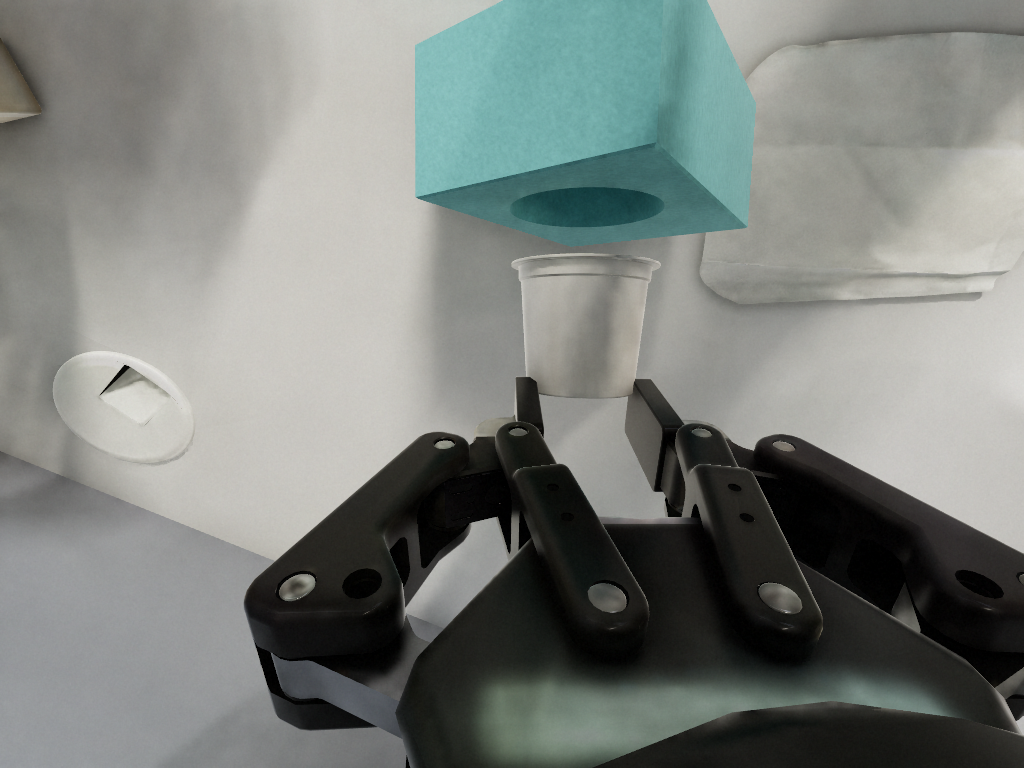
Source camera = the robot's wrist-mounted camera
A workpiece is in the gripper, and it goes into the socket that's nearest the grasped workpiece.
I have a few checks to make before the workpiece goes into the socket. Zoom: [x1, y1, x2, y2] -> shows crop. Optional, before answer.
[390, 170, 710, 490]
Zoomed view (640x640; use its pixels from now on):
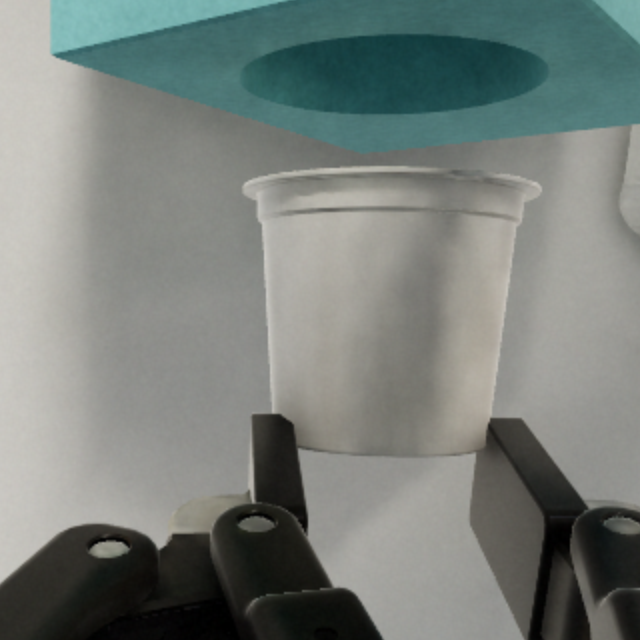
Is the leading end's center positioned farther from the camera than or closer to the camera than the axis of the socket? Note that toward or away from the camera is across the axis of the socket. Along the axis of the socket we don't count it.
Closer
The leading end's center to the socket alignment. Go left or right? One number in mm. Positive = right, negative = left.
0
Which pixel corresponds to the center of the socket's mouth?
x=390, y=80
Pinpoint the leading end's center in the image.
x=388, y=189
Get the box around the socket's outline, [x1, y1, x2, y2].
[239, 34, 549, 114]
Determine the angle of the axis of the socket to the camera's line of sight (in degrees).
76.0 deg
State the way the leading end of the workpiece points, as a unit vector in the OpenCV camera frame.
[0.02, -0.99, -0.11]
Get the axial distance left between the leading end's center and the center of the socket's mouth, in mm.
20 mm
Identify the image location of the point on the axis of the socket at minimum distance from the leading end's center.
x=386, y=195
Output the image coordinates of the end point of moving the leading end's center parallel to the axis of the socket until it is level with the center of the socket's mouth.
x=392, y=70
